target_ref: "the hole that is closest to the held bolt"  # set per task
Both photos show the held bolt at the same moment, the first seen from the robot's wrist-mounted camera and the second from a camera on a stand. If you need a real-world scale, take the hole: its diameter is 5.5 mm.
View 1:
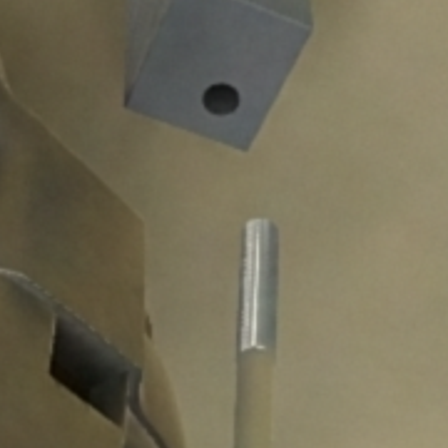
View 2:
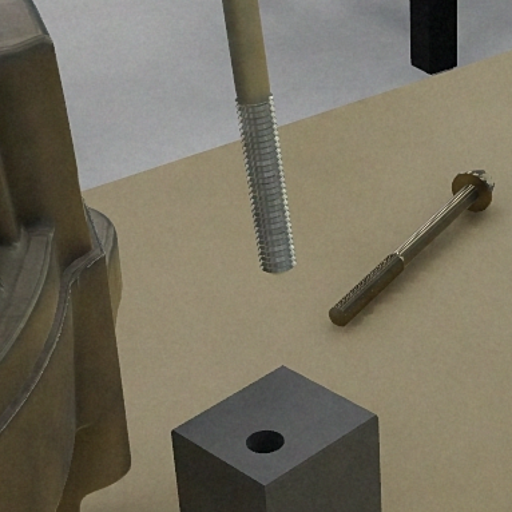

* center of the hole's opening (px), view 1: [221, 99]
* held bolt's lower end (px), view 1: [260, 230]
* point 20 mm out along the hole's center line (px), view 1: [225, 183]
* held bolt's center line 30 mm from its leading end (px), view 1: [254, 396]
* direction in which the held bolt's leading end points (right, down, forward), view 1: [0.00, -0.72, 0.69]
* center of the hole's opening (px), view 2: [265, 441]
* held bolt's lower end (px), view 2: [278, 268]
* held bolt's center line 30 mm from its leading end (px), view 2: [247, 53]
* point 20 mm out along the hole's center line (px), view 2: [255, 321]
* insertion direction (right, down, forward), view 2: [0.06, 0.86, 0.51]
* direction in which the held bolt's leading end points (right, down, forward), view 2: [0.13, 0.87, 0.48]
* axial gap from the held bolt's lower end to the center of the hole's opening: 29.3 mm
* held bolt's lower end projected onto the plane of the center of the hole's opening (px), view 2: [291, 449]
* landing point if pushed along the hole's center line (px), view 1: [250, 103]

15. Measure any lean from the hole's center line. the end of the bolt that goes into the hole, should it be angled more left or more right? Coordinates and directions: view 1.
left

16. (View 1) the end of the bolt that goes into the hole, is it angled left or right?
right

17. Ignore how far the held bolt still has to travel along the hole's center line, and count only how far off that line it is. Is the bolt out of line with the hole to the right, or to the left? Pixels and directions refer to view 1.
right

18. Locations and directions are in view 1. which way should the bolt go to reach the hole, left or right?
left

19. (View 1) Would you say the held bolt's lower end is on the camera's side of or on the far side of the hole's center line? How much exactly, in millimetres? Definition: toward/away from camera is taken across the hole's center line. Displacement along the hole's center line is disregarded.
far side, 0.9 mm

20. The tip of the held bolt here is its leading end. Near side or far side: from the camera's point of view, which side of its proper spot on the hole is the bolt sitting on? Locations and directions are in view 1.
Far side

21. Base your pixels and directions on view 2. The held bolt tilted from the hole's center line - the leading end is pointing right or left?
right
